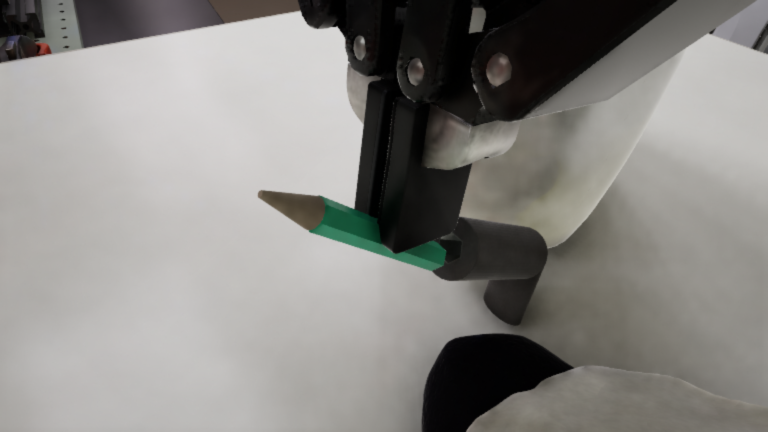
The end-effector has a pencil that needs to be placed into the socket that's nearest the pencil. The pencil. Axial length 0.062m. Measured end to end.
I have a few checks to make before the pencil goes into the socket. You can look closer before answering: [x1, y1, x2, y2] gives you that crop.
[380, 200, 480, 300]
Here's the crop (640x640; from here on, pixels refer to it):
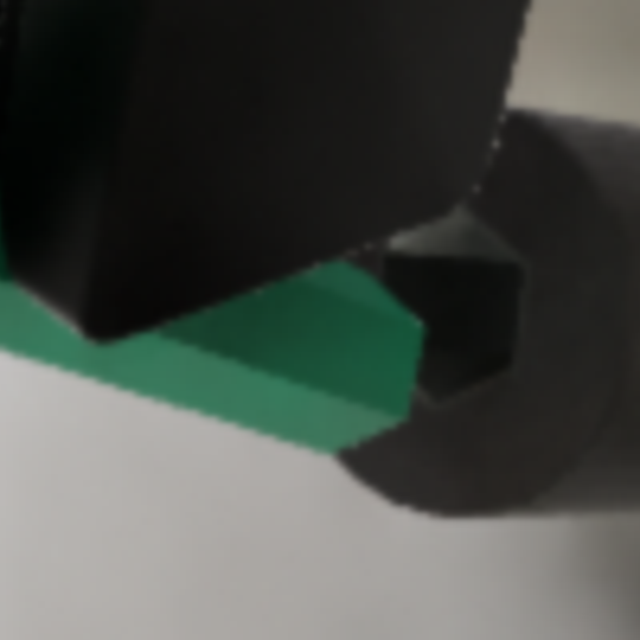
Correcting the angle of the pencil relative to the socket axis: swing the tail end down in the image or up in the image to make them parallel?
Down
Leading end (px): (354, 365)
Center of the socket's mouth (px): (447, 307)
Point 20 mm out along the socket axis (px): (185, 291)
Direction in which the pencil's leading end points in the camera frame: [0.63, 0.26, 0.73]
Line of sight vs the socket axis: 33°
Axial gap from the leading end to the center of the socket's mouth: 8 mm
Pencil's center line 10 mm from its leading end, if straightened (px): (219, 360)
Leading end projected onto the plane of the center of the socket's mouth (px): (453, 369)
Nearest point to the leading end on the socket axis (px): (347, 301)
